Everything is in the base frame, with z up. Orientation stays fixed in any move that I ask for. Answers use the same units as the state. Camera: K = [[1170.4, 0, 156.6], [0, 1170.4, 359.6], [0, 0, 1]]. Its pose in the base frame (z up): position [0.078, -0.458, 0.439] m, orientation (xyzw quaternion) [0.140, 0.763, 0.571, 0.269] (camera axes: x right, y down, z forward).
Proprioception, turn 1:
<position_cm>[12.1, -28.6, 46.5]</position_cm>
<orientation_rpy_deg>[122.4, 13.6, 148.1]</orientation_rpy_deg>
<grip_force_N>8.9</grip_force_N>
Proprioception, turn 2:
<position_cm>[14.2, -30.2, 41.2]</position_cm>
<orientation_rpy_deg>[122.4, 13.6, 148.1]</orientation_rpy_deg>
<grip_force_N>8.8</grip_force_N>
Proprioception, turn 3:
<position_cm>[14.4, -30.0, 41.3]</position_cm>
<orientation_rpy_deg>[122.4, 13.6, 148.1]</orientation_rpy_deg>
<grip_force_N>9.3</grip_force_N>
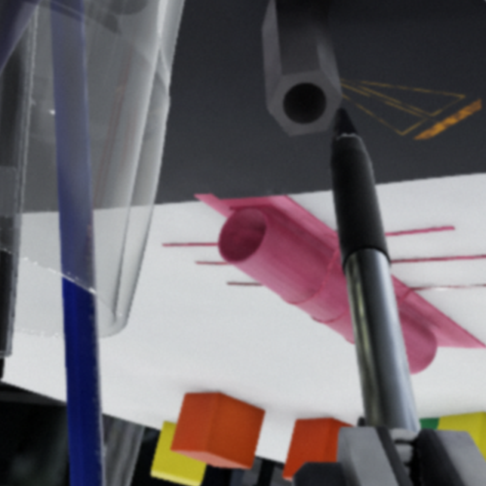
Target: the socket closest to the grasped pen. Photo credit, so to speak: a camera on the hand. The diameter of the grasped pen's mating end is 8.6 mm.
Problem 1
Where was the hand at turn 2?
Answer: [14.2, -30.2, 41.2]
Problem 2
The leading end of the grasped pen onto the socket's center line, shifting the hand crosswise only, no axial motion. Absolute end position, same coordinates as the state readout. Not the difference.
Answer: [15.1, -30.0, 41.8]
